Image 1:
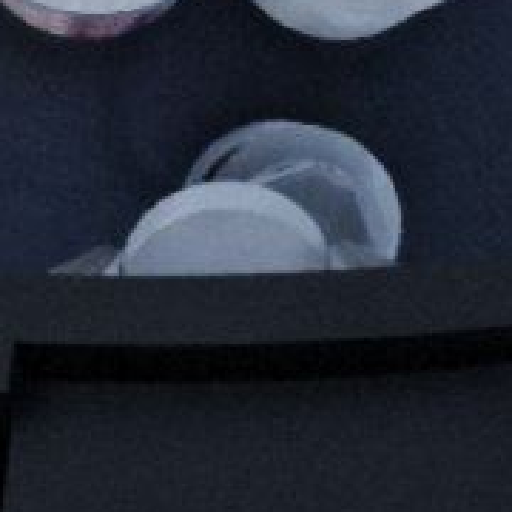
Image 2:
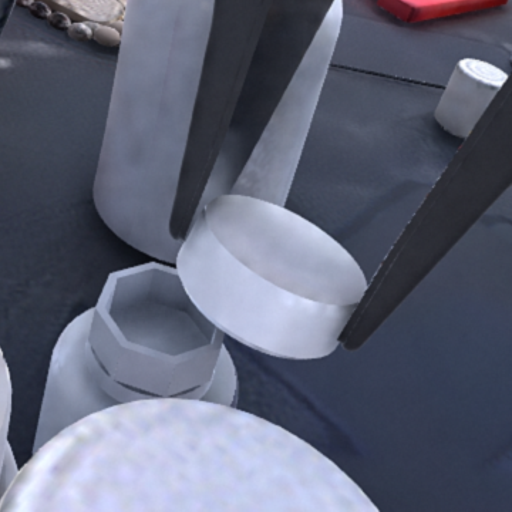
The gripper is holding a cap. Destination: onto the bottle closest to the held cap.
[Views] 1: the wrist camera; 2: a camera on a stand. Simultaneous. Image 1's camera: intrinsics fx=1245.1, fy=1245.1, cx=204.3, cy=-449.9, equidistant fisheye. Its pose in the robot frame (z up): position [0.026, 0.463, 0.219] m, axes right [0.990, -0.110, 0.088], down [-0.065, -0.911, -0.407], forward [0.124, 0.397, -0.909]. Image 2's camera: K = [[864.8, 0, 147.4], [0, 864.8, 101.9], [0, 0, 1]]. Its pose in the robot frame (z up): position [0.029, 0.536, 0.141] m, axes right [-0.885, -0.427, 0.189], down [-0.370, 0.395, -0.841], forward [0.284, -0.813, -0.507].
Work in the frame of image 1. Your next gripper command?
Swing the cap's back end 6° to the right and 15° toward the top of the picture, pivoting on its leading end. Shift the cap 0.013 m to the right and 0.003 m toward the top of the picture. Then push it straight on.
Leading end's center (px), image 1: (226, 271)
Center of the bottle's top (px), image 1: (313, 241)
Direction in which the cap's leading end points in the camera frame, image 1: [0.01, 0.17, 0.99]
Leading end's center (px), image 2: (253, 302)
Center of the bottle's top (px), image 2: (163, 309)
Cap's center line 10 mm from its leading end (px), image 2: (283, 249)
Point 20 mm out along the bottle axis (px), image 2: (190, 211)
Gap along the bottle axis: 0.008 m
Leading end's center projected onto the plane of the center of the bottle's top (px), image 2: (240, 340)
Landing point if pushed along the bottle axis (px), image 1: (220, 262)
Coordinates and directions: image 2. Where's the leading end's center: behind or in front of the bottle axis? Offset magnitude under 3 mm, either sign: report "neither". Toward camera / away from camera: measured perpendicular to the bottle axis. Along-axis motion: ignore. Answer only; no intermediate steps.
neither
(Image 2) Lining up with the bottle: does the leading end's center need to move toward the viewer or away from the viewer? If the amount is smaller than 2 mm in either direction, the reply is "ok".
ok
